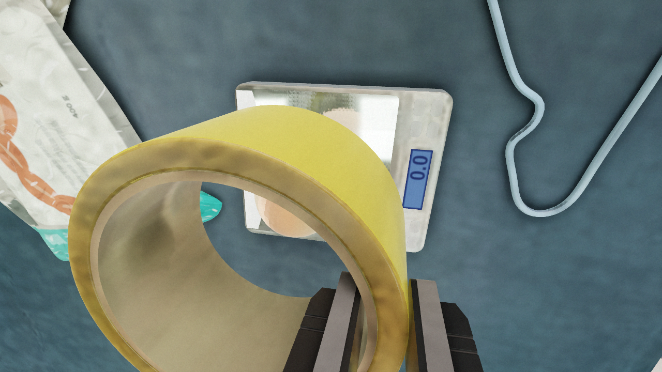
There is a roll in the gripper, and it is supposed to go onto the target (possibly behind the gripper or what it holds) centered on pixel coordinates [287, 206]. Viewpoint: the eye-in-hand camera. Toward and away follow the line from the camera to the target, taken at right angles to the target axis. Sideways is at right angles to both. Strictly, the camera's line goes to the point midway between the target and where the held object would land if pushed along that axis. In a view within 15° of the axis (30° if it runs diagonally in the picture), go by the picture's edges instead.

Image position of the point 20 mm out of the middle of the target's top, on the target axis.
[272, 227]

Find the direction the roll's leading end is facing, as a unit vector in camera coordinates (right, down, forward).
[0.19, -0.38, 0.90]

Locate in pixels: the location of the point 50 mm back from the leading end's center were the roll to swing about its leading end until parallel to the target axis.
[231, 310]

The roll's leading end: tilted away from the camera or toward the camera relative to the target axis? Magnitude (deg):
Away, 1°

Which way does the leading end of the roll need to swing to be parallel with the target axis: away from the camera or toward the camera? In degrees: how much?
Toward, 1°

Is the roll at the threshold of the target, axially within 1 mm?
No

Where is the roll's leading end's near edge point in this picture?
[347, 127]

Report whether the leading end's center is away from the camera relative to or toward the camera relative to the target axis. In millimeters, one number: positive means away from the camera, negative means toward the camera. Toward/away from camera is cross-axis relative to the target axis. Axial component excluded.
-2.6

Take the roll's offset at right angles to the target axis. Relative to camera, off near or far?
Near

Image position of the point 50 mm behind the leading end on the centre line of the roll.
[228, 307]

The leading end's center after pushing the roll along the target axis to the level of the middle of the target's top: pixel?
[295, 206]

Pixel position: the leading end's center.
[285, 223]
